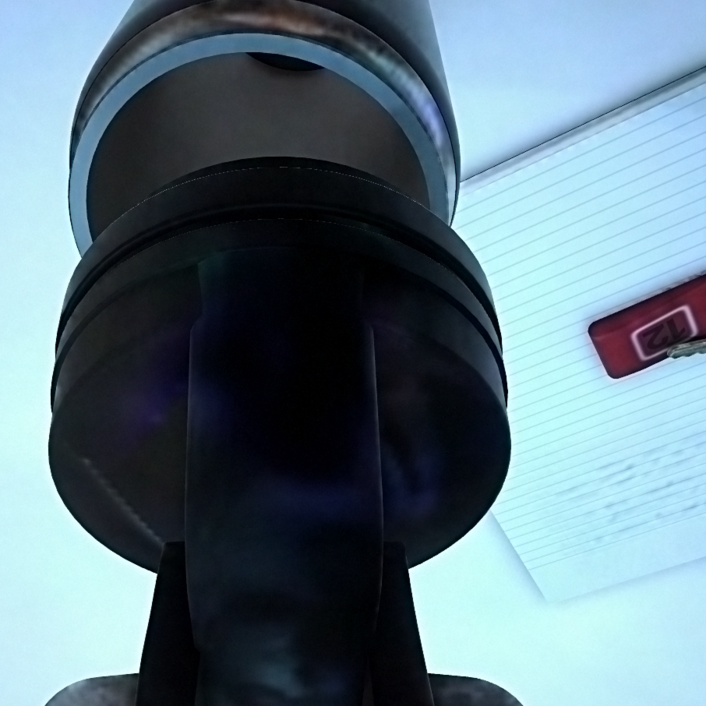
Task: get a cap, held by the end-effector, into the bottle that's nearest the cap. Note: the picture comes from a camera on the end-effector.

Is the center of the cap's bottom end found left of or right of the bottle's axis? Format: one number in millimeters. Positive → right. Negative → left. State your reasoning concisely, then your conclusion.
Leading end at (279, 315), bottle at (258, 224)
Gap along the axis ≈ 25.7 mm
Pushed straight in, it lands at (287, 247)
Its miss has a component of 32.1 px right
Scale that way ≈ 4.87 px/mm
Offset = 32.1 / 4.87 = 6.6 mm
Answer: 6.6
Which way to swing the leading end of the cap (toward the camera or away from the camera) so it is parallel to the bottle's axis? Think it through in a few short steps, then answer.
If it were straight, the cap would be seen about 33° from end-on
It's seen about 43° from end-on
Its tail end leans 43 - 33 = 10° away from the camera, so its leading end points toward the camera
Answer: Away
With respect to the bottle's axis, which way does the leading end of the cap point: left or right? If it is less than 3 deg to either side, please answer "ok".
Left
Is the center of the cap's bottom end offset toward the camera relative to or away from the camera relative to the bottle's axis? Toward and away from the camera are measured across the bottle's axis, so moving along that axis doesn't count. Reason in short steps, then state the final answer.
Leading end at (279, 315), bottle at (258, 224)
Gap along the axis ≈ 25.7 mm
Pushed straight in, it lands at (287, 247)
Its miss has a component of 18.4 px away from the camera
Scale that way ≈ 4.31 px/mm
Offset = 18.4 / 4.31 = 4.3 mm
Answer: Away
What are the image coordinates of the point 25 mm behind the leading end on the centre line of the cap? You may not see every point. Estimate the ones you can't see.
(280, 417)
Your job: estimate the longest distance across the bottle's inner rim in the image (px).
347
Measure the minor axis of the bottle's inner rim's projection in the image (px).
308
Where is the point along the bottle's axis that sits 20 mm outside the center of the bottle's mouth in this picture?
(249, 275)
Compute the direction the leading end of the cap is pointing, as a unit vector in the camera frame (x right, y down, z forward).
[-0.03, -0.74, 0.67]
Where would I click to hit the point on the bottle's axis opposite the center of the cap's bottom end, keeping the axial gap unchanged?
(247, 291)
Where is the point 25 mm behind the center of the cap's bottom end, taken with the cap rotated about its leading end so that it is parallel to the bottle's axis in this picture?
(270, 398)
